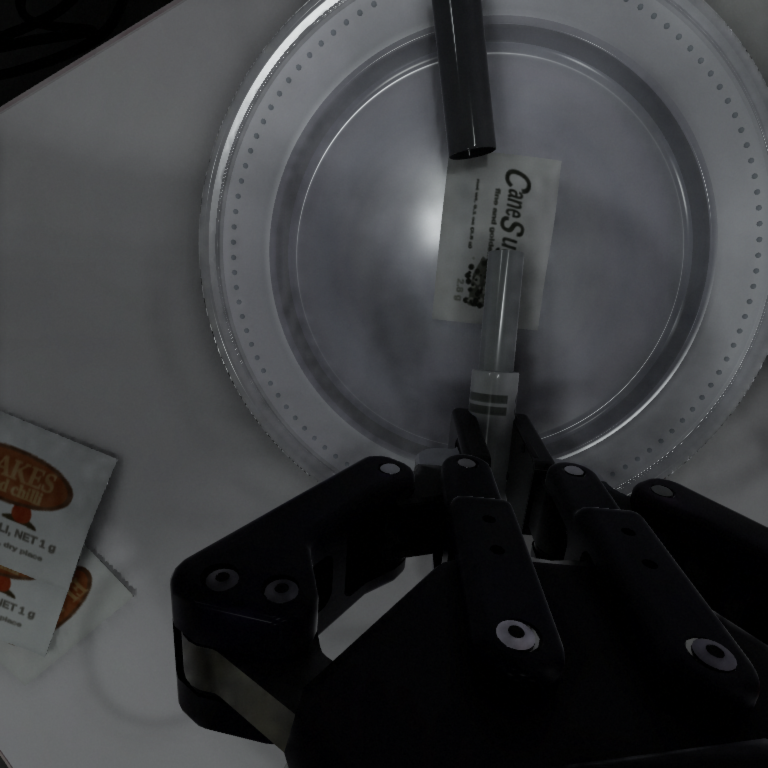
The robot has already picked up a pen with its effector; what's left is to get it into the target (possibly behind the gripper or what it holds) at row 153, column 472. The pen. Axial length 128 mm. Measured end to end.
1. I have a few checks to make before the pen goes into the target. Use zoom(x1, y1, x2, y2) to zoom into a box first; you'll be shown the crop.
zoom(290, 10, 680, 400)
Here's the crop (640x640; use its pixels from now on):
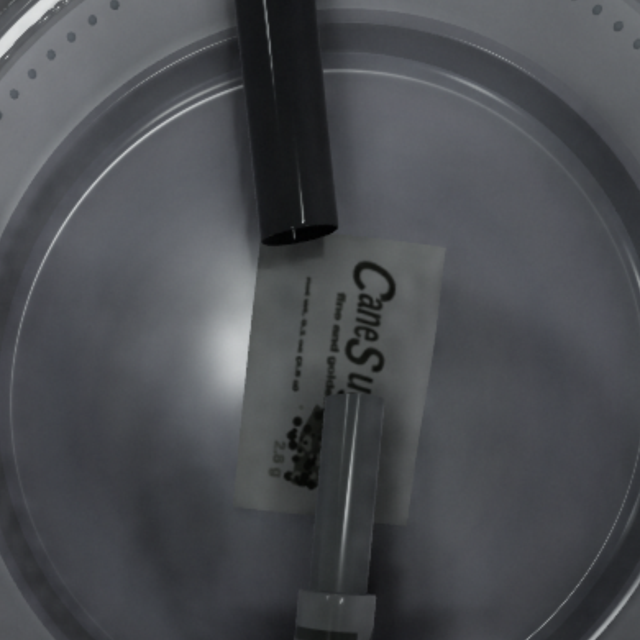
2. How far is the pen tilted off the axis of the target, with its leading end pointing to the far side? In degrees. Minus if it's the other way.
9
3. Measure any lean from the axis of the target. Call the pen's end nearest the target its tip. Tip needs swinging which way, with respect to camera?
Toward the camera.
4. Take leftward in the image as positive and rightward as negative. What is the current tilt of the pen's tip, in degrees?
-11°
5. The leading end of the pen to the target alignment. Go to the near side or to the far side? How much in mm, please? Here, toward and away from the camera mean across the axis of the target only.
5 mm to the far side
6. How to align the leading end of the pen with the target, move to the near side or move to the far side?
far side
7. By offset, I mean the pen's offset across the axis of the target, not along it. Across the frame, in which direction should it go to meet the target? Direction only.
left
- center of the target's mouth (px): x=299, y=235
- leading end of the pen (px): x=354, y=398
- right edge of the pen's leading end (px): x=384, y=399
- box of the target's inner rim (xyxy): [262, 224, 337, 245]
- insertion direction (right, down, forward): [-0.15, -0.97, -0.21]
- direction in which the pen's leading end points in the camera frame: [0.07, -0.99, -0.09]
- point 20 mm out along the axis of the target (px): x=311, y=346
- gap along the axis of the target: 31 mm
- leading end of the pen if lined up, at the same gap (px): x=317, y=404
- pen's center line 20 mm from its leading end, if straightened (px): x=365, y=505
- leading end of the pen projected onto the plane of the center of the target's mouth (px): x=337, y=222
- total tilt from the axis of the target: 14 degrees
